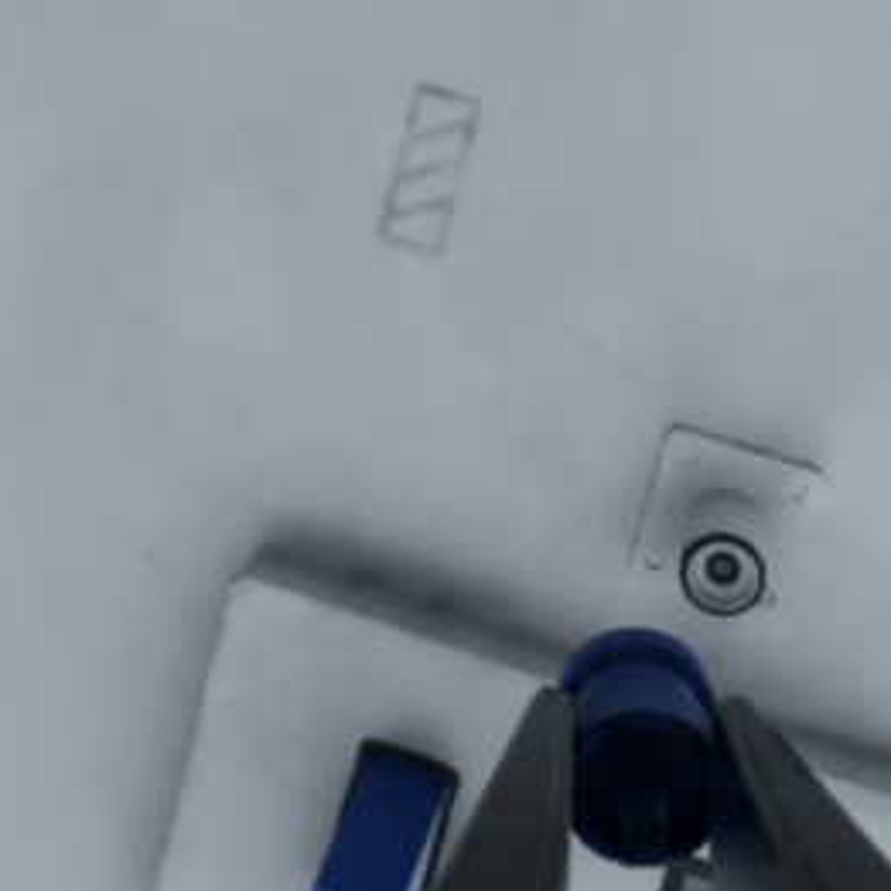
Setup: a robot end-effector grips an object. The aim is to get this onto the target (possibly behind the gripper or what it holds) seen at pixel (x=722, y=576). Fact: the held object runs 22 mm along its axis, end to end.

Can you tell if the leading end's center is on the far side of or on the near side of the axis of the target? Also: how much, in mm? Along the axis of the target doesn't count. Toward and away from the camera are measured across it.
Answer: far side, 7.2 mm

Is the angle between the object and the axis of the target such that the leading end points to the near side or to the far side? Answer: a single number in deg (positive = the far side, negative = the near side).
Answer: -0.3

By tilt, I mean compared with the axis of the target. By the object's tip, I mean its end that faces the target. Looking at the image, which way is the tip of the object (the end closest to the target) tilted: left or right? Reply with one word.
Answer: left

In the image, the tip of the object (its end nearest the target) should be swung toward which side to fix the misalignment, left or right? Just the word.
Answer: right

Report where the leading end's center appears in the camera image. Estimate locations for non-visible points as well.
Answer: (634, 701)

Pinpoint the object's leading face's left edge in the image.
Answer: (554, 692)

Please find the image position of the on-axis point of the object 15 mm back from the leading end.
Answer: (643, 793)

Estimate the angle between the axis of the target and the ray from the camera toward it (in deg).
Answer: 20.7°

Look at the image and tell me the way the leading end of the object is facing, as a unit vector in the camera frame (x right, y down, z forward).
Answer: [0.05, -0.11, 0.99]

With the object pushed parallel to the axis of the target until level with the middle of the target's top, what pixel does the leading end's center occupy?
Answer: (646, 635)

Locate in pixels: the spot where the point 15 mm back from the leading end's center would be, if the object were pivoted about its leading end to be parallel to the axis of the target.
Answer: (618, 789)
